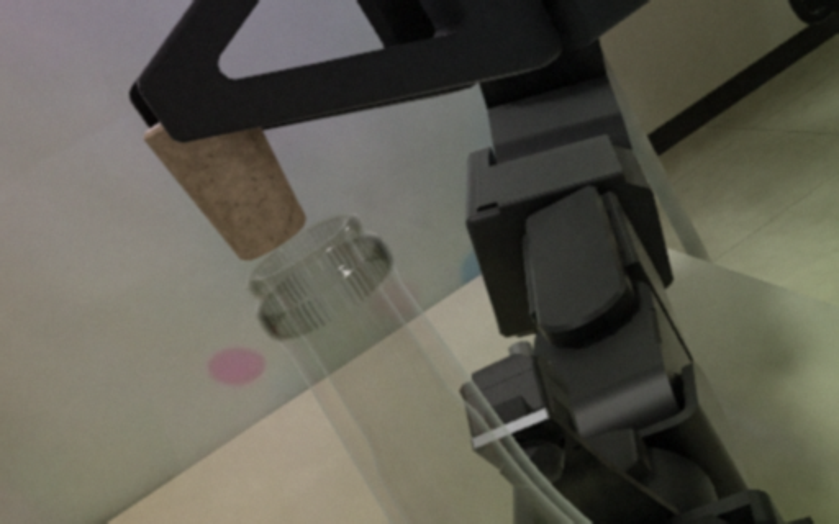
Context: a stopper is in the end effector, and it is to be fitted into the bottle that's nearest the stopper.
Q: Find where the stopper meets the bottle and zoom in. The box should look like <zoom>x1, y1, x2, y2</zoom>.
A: <zoom>190, 100, 390, 300</zoom>
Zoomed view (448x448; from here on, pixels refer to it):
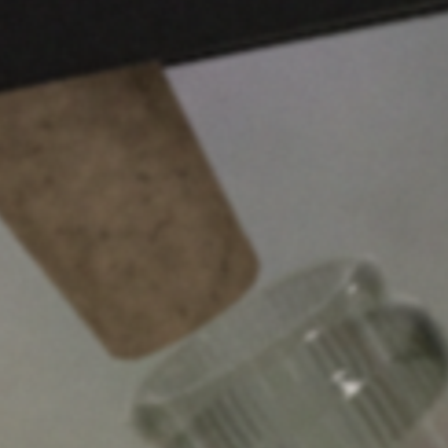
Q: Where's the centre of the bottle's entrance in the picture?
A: (244, 327)
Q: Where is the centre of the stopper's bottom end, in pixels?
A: (190, 316)
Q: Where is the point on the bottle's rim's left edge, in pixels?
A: (144, 392)
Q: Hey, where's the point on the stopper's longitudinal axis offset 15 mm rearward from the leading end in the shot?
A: (105, 184)
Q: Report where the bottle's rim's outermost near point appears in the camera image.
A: (259, 348)
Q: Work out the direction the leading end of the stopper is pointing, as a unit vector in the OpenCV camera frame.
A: [0.50, 0.82, 0.28]
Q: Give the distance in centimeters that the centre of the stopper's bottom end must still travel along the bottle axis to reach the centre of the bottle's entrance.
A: 0.26 cm
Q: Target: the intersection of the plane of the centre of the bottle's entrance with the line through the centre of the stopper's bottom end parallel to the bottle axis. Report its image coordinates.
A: (204, 338)
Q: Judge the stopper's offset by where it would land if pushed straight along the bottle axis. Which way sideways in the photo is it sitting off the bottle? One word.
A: left
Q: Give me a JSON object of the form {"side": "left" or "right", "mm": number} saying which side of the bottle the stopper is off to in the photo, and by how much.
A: {"side": "left", "mm": 3.7}
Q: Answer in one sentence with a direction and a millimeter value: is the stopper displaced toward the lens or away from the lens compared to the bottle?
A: It is displaced 5.8 mm away from the lens.
